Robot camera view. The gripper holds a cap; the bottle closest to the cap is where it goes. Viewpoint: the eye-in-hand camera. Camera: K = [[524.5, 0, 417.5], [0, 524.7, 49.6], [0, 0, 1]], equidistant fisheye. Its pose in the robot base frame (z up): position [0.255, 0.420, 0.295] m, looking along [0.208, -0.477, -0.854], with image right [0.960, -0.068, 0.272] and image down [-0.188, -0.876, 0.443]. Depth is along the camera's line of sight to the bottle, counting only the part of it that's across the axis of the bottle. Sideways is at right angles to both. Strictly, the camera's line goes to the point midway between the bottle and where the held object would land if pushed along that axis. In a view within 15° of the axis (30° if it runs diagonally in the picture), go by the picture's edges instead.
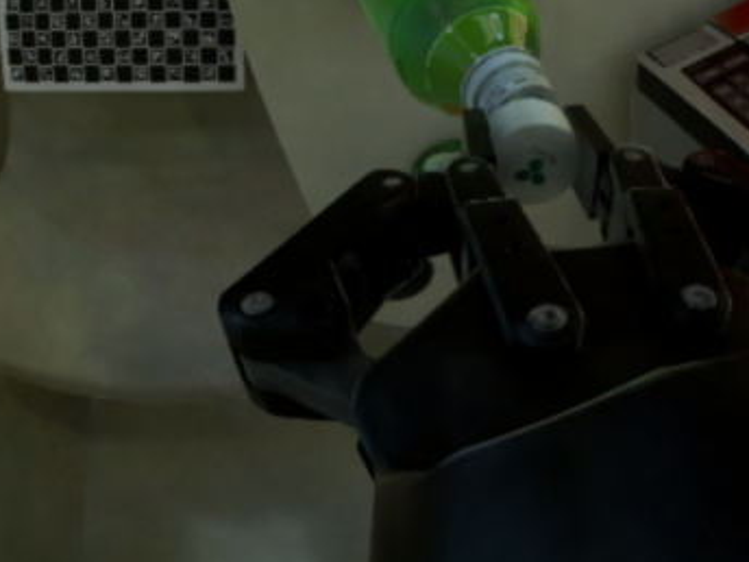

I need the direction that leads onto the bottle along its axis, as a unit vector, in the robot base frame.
[0.00, 0.00, -1.00]
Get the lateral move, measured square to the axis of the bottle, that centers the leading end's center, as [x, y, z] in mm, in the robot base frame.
[4.9, 1.4, 0.0]
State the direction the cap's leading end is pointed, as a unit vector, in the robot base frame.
[0.28, -0.15, -0.95]
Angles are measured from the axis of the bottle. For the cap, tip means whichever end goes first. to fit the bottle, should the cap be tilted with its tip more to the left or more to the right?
left
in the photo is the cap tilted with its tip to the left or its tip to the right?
right
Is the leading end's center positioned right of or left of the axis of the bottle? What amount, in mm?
left, 4.9 mm
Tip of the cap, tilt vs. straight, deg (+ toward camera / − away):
-16.5°
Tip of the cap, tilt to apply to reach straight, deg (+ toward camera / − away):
16.5°
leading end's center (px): [525, 138]
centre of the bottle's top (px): [526, 116]
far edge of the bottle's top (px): [541, 136]
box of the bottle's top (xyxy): [493, 84, 558, 146]
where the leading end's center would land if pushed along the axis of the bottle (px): [513, 122]
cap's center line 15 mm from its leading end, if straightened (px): [546, 166]
